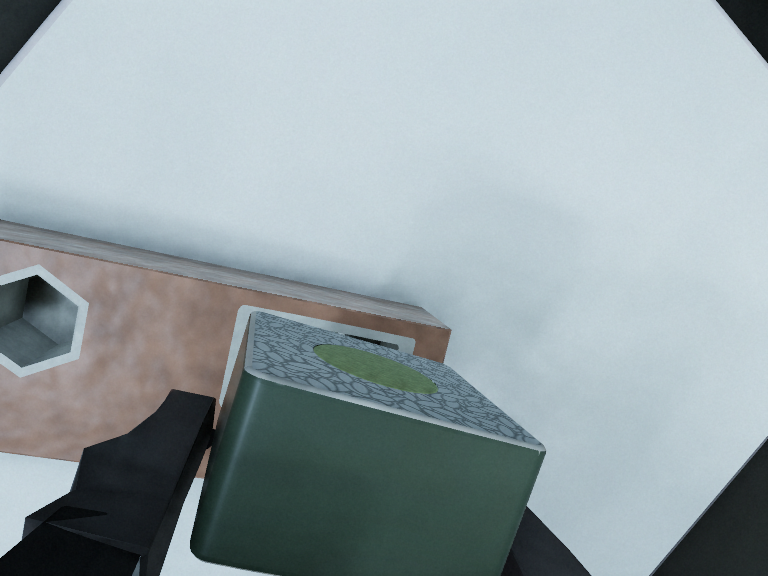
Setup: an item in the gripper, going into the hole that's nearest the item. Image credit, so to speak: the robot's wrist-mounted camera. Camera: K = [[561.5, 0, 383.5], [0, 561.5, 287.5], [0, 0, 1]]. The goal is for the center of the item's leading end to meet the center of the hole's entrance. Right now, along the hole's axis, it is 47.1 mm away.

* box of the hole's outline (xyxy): [235, 316, 399, 425]
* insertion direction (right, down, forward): [-0.18, -0.15, 0.97]
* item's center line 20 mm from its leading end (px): x=351, y=438
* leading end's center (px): x=337, y=390
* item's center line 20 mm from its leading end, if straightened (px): x=350, y=436
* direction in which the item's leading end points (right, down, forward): [-0.18, -0.16, 0.97]

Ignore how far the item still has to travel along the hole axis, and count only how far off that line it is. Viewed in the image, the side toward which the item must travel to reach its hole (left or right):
Left

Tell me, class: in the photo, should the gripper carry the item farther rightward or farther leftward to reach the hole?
It should carry it farther leftward.

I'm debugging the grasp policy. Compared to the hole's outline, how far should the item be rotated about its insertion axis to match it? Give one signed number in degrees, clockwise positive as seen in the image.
-5.0°

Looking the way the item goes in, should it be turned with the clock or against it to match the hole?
Against it
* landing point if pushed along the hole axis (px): x=319, y=330

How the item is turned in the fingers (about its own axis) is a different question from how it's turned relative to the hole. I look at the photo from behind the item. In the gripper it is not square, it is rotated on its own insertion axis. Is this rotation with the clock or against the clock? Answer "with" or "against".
with
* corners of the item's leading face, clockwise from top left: x=252, y=307, x=449, y=363, x=413, y=465, x=217, y=419
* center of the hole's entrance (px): x=319, y=372
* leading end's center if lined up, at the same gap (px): x=336, y=450

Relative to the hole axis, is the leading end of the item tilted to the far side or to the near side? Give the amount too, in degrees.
0.6 degrees to the near side

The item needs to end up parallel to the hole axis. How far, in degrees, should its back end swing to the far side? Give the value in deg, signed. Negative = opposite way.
-0.6

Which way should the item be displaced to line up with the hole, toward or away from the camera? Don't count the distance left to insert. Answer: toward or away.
away

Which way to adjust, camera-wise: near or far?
Far.
